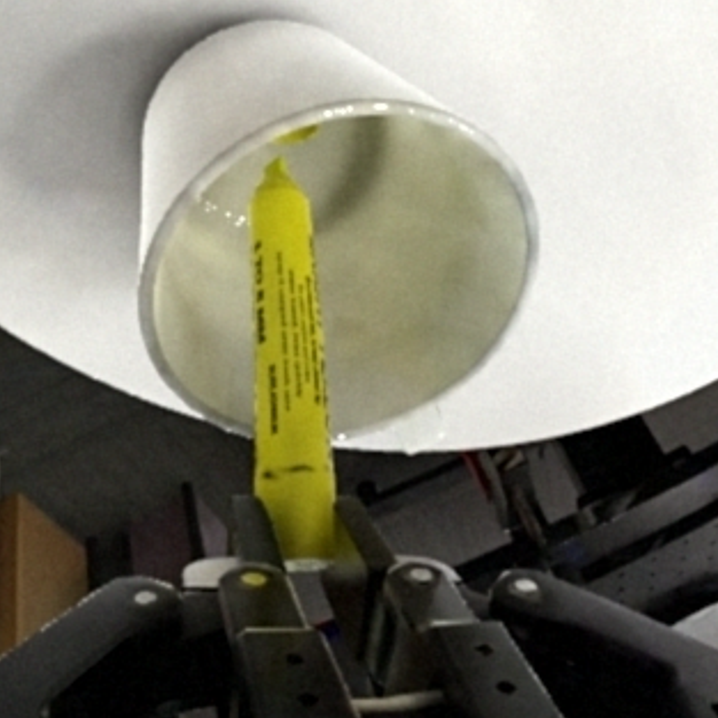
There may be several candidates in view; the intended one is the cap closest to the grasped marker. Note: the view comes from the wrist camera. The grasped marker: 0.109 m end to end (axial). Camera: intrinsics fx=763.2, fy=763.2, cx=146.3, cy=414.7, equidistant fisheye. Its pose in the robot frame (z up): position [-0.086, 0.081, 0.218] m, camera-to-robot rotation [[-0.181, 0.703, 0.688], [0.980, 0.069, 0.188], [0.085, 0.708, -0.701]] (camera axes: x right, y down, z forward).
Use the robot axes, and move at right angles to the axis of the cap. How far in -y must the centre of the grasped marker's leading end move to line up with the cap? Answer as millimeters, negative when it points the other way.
-3.0
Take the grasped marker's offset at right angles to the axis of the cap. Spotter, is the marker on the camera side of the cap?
No
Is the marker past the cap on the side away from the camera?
Yes
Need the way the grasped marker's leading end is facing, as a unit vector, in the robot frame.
[-0.45, 0.01, -0.89]
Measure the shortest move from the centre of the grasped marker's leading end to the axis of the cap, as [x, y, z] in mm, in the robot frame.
[-4.9, 3.0, 3.2]
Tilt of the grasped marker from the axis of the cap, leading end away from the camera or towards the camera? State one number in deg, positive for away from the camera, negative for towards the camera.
+14
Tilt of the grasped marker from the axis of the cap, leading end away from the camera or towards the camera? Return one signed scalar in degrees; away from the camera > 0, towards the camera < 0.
+14
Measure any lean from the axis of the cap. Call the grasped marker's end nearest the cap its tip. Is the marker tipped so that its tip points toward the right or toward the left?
Its tip points toward the right.
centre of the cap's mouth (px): (290, 131)
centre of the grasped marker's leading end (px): (276, 157)
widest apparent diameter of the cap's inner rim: 54 px
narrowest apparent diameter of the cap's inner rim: 23 px
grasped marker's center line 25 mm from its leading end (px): (282, 233)
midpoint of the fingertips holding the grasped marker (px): (291, 536)
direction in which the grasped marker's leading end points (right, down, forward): [0.02, -0.95, 0.32]
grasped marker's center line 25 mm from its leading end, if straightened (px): (290, 243)
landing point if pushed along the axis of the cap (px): (272, 140)
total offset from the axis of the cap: 6.6 mm
